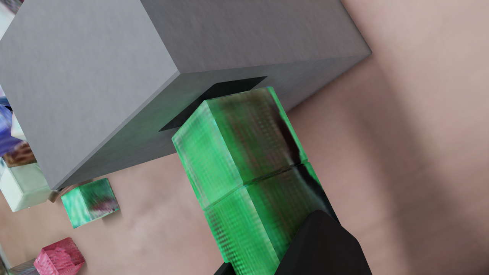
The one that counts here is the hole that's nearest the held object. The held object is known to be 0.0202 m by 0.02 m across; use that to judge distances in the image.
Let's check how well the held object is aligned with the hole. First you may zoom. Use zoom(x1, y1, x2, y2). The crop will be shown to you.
zoom(70, 0, 310, 240)
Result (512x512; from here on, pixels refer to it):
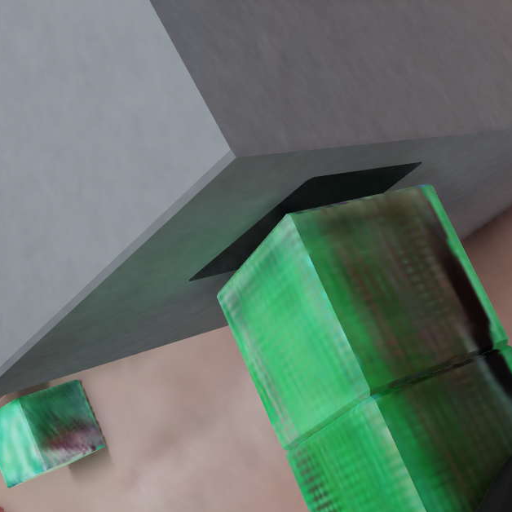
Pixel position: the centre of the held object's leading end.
[321, 238]
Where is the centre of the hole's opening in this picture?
[307, 220]
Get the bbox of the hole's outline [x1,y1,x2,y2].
[185, 161, 424, 282]
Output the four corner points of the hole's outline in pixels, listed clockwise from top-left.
[185, 282], [310, 177], [424, 161], [305, 253]
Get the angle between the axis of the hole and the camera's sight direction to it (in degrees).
76°
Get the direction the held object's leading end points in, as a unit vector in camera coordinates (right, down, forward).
[-0.42, -0.89, 0.20]
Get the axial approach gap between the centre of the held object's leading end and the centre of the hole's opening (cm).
0.3 cm
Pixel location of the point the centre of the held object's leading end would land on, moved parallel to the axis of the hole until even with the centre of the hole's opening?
[309, 217]
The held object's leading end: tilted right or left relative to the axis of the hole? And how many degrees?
Right, 4°
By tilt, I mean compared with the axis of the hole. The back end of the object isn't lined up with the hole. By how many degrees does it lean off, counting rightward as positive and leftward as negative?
-4°
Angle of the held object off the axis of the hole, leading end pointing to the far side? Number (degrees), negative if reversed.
4
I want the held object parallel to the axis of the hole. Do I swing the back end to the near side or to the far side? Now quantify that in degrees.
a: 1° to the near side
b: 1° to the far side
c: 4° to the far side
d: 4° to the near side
c
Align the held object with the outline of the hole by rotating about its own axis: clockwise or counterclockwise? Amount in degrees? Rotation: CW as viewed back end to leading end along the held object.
Clockwise, 17°
